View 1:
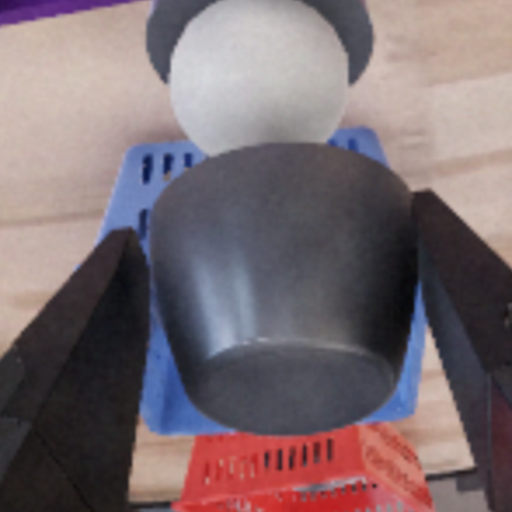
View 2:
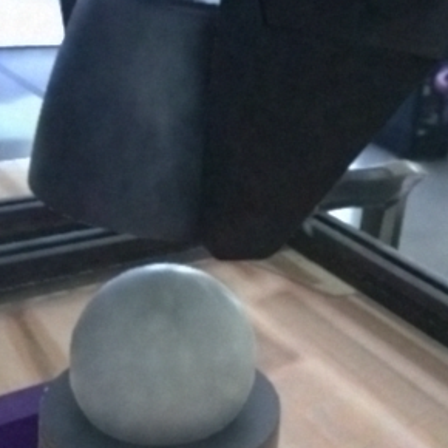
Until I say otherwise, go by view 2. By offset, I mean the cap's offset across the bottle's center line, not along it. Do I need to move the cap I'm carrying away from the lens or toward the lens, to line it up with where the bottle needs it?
I need to move it away from the lens.
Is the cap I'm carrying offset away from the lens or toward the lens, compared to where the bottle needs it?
It's offset toward the lens.
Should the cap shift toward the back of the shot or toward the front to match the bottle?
Toward the back
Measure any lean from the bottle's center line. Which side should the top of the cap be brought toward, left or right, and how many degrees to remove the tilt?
Left, 5°
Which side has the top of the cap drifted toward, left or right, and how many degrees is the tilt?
Right, 5°
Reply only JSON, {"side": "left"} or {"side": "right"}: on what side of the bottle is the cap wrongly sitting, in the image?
{"side": "right"}
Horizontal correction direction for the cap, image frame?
left
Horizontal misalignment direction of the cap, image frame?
right
